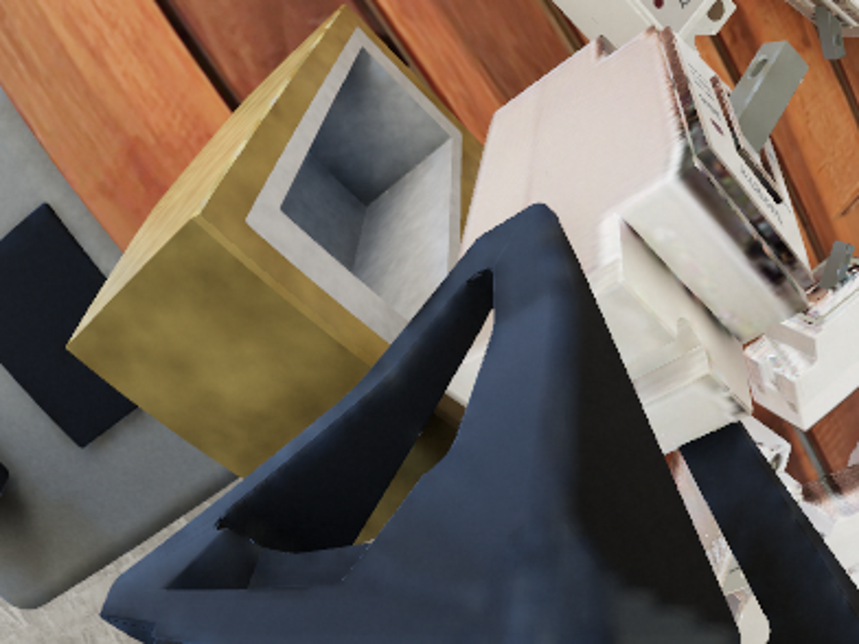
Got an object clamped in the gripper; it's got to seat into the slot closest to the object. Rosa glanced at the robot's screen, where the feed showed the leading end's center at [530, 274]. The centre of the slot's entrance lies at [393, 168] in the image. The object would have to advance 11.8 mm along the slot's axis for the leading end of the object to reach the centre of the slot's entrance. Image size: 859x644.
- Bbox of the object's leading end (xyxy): [431, 116, 585, 483]
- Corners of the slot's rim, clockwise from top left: [362, 46], [458, 143], [443, 349], [278, 209]
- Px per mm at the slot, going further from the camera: 2.0
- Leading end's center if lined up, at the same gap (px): [434, 134]
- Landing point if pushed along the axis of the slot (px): [485, 305]

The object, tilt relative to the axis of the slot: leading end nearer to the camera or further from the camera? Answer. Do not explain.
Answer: Further

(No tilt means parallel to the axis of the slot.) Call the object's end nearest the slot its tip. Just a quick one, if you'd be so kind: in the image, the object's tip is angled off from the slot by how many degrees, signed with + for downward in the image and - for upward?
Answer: -1.8°

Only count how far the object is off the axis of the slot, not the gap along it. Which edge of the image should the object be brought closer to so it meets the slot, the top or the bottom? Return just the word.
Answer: top

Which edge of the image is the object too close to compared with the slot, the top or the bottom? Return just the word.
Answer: bottom

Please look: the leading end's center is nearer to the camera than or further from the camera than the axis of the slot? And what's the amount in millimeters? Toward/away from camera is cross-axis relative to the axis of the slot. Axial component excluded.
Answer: Nearer, 4.3 mm

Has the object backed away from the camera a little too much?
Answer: No
